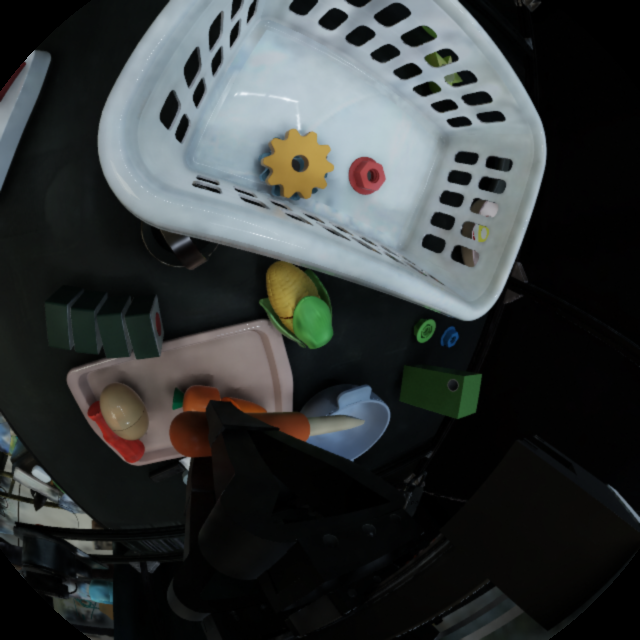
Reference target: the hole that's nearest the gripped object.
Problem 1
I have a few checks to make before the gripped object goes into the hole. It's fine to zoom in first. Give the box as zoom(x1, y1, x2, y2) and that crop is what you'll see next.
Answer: zoom(280, 250, 530, 500)
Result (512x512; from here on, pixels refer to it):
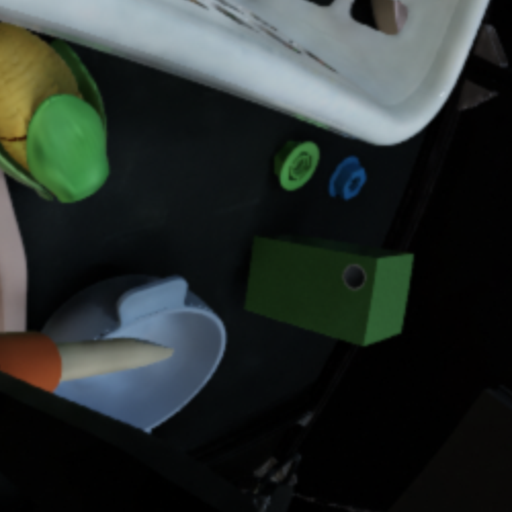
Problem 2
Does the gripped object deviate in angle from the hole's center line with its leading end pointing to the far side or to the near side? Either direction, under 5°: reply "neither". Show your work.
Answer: If it were straight, the gripped object would be seen about 51° from end-on
It's seen about 29° from end-on
Its rear end leans 51 - 29 = 22° to the near side, so its leading end points to the far side
=> far side
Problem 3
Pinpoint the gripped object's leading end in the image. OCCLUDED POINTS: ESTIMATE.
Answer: (159,347)
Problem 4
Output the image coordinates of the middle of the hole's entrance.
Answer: (354,277)
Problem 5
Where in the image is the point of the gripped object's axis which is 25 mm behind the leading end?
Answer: (127,353)
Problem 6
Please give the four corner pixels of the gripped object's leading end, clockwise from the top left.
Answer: (146,339), (174,348), (172,356), (144,347)
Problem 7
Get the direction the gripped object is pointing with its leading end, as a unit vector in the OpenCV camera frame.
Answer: [0.59, 0.23, 0.77]
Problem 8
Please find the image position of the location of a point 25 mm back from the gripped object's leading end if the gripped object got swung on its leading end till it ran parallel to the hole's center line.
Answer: (107,354)
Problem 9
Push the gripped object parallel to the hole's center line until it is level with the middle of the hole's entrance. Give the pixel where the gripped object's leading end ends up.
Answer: (356,309)
